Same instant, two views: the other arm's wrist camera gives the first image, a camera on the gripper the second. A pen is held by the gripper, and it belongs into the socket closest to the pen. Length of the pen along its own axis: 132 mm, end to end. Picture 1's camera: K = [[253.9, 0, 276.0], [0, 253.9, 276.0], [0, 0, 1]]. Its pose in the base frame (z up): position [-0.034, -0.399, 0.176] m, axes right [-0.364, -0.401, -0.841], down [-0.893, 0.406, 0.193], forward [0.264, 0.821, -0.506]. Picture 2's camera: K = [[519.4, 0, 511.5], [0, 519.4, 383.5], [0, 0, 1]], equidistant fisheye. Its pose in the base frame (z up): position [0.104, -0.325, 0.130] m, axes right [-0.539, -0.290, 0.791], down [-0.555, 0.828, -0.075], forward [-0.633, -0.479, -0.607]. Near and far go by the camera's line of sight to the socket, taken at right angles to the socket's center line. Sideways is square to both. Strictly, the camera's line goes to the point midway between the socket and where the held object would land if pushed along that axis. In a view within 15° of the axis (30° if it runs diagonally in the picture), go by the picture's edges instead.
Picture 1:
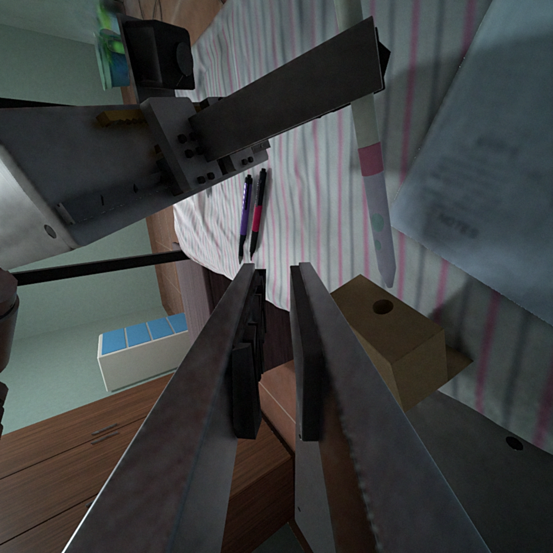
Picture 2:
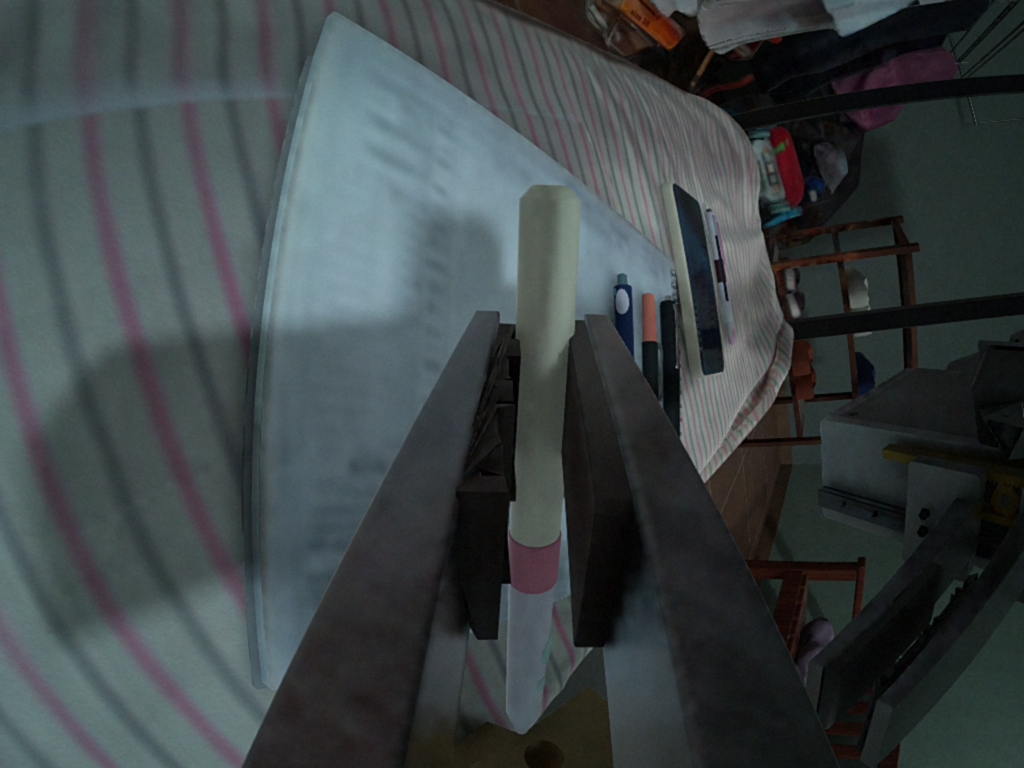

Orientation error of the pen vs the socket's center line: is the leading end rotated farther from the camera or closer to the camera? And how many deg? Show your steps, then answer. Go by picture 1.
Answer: Leading end at (389, 286)
50 mm back along its center line: (376, 199)
If it were straight, that would be at (372, 206)
The difference has a component of 7.1 px farther from the camera
At about 0.94 px/mm, that's 7.1 / 0.94 = 7.6 mm
Its tail end leans asin(7.6 / 50) = 9° that way, so its leading end points closer to the camera
Final answer: closer, 9°
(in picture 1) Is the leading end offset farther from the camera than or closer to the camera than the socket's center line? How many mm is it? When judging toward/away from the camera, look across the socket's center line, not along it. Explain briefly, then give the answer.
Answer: Picture 1: leading end at (389, 286), socket at (382, 306)
Picture 2: leading end at (521, 729), socket at (544, 757)
Let g be the gap along the axis, d the offset away from picture 1's camera, and s the offset to the right in picture 1
s ≈ 6.2 mm
In picture 1 it looks 10.1 mm out along the axis: 0.69 g + 0.73 d - 0.02 s = 10.1
In picture 2 it looks 4.0 mm out along the axis: 0.45 g - 0.54 d + 0.71 s = 4.0
Solving: g = 7.5 mm, d = 7.0 mm
Final answer: farther, 7.0 mm
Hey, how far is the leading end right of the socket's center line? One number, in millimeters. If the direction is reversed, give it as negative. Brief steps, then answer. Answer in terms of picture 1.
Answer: Leading end at (389, 286), socket at (382, 306)
Gap along the axis ≈ 7.5 mm
Pushed straight in, it lands at (392, 296)
Its miss has a component of 11.7 px right
Scale that way ≈ 1.91 px/mm
Offset = 11.7 / 1.91 = 6.1 mm
Final answer: 6.1
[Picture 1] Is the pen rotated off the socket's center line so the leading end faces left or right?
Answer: left
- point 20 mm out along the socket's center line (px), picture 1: (375, 280)
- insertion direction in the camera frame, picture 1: [0.40, 0.74, 0.54]
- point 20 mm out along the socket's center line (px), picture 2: (562, 727)
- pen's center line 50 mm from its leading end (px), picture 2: (529, 617)
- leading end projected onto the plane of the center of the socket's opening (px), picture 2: (516, 740)
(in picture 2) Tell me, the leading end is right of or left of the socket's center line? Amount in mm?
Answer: left, 9.3 mm
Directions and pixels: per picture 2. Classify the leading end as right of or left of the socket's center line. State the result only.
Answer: left
